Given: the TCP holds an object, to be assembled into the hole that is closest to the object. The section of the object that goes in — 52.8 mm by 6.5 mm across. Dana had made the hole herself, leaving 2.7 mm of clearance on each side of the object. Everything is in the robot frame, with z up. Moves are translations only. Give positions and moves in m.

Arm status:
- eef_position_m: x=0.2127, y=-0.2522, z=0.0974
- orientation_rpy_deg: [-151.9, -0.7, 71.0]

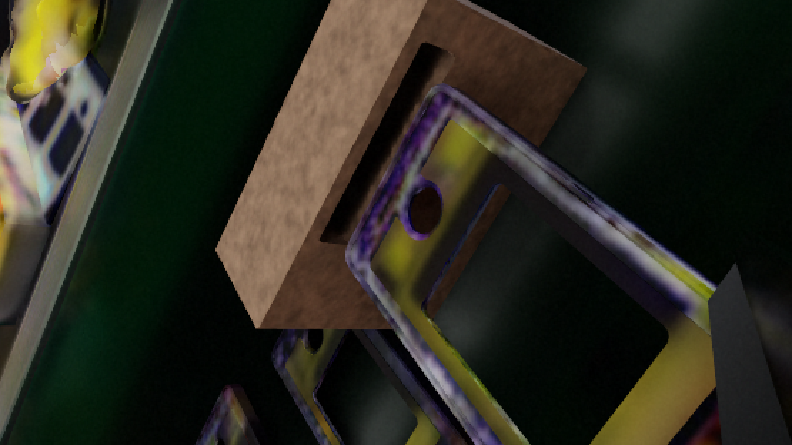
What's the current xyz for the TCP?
x=0.2127, y=-0.2522, z=0.0974
